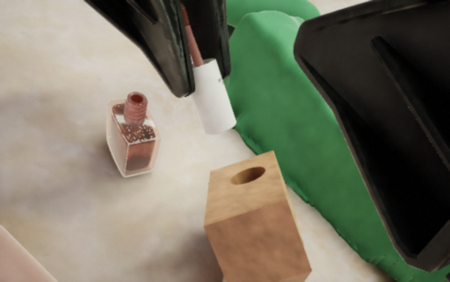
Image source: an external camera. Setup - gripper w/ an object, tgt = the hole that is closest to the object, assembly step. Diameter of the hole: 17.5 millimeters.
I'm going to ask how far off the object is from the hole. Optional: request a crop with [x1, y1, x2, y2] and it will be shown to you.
[140, 0, 370, 230]
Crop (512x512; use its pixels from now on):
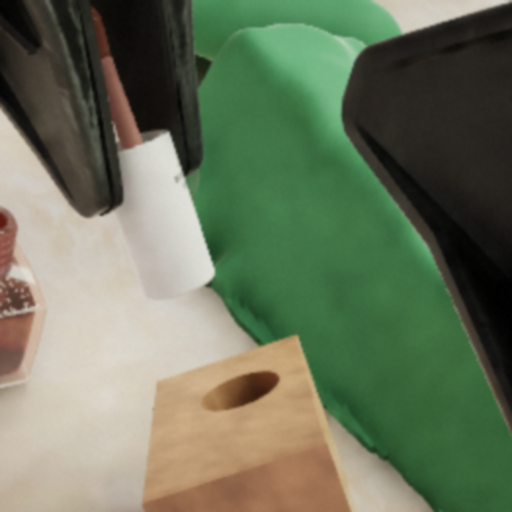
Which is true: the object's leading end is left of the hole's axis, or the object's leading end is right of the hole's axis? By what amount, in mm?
Left, 4.0 mm
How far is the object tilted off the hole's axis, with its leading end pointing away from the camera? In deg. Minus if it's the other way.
3
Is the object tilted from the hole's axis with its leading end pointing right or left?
Left
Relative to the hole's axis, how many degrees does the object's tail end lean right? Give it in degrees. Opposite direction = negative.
2
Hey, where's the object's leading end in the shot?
(180, 286)
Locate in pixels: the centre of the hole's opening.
(240, 390)
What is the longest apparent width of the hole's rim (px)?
83 px
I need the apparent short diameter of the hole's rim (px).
29 px
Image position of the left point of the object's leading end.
(144, 298)
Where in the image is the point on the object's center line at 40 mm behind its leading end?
(116, 99)
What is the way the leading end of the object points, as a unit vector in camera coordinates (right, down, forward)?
[0.31, 0.90, 0.31]
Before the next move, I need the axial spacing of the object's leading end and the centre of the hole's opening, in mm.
24.8 mm
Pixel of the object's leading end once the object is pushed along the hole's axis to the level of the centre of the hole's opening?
(220, 392)
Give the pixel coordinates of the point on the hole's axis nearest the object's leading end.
(200, 283)
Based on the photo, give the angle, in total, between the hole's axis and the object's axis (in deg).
3°
